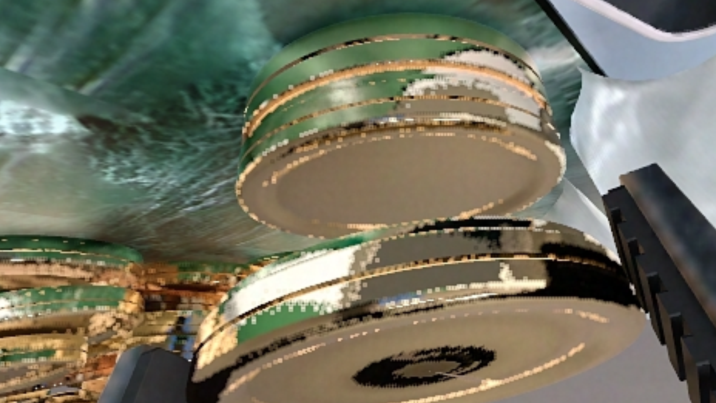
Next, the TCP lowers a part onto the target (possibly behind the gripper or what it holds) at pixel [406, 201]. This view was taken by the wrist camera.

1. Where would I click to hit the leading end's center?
[418, 316]
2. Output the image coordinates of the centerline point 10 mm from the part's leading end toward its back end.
[427, 377]
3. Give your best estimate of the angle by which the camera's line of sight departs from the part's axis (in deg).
73°
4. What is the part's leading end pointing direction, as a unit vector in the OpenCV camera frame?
[-0.15, -0.72, 0.68]
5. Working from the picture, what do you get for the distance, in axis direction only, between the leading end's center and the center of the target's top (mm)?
25 mm
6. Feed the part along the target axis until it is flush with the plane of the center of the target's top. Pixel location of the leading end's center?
[406, 189]
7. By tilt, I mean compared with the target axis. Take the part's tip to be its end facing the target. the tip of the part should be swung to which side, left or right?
right
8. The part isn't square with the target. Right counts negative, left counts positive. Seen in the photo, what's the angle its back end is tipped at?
-3°
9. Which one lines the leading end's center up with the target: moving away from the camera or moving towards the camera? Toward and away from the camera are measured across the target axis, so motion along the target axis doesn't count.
away
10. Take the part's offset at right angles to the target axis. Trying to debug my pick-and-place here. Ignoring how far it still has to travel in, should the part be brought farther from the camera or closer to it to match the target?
Farther
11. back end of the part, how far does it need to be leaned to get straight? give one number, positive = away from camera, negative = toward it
+13°
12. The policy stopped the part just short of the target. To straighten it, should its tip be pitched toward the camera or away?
Its tip should be pitched toward the camera.
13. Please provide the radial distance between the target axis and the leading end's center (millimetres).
8 mm
